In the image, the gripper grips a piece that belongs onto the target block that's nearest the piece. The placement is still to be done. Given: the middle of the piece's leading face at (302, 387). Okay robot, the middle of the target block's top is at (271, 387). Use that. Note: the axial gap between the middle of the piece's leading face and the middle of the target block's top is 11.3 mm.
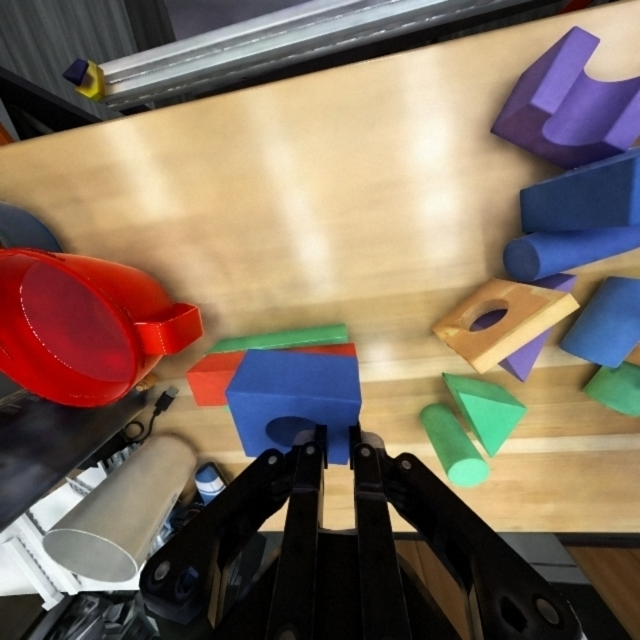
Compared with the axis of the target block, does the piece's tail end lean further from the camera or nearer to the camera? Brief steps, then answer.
If it were straight, the piece would be seen about 39° from end-on
It's seen about 52° from end-on
Its tail end leans 52 - 39 = 13° further from the camera, so its leading end points nearer to the camera
Final answer: further
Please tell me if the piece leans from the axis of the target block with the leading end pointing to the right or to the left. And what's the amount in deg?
4° left
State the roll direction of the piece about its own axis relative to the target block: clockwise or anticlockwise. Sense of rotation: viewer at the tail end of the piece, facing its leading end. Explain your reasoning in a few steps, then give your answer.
Across its leading end, its midline runs from (254, 383) to (351, 390)
Matched to the target block, that would run from (256, 388) to (351, 385)
So it's rolled about 10° clockwise
Final answer: clockwise
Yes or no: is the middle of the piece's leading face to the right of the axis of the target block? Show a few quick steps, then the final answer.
Leading end at (302, 387), target block at (271, 387)
Gap along the axis ≈ 11.3 mm
Pushed straight on, it lands at (304, 378)
Its miss has a component of 28.2 px to the right
Scale that way ≈ 1.18 px/mm
Offset = 28.2 / 1.18 = 23.9 mm
Final answer: yes
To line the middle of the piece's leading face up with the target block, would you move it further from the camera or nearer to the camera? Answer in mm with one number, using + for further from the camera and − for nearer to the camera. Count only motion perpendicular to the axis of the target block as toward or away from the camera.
19.0
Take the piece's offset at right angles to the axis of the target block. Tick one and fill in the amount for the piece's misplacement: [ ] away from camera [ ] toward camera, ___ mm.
Toward camera, 19.0 mm
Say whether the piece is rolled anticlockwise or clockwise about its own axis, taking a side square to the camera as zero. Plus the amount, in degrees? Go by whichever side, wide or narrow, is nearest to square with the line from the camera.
6° anticlockwise
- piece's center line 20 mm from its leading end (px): (298, 410)
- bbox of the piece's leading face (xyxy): [247, 347, 357, 418]
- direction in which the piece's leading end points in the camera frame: [0.06, -0.55, 0.83]
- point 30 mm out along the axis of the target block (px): (260, 414)
